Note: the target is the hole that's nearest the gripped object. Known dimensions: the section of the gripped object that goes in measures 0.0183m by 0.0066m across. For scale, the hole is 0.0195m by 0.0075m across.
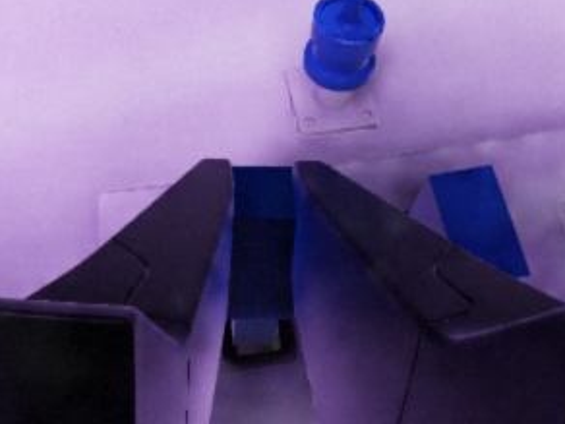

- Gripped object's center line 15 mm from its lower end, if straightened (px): (257, 261)
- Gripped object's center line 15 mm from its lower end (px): (258, 241)

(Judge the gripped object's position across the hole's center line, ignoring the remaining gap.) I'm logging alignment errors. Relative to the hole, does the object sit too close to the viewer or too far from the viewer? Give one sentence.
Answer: It sits too close to the viewer.

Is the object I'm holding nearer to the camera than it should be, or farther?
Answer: It's nearer than it should be.

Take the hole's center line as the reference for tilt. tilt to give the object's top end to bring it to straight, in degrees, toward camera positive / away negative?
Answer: +13.5°

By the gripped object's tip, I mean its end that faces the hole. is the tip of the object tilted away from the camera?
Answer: no

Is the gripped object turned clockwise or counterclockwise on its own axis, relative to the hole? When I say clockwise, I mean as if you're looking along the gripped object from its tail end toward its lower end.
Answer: Clockwise

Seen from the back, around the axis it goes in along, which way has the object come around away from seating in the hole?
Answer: Clockwise
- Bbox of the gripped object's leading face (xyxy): [230, 253, 274, 345]
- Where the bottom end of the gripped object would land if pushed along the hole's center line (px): (249, 310)
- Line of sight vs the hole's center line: 20.5°

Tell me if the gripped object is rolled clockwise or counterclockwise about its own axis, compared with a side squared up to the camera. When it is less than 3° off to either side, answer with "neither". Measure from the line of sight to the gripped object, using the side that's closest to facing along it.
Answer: Counterclockwise
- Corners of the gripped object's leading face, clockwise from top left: (230, 253), (268, 253), (274, 345), (232, 345)

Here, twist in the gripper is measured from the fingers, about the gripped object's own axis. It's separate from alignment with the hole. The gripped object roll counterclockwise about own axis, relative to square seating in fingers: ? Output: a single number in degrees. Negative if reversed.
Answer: 0.7
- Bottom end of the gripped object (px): (251, 297)
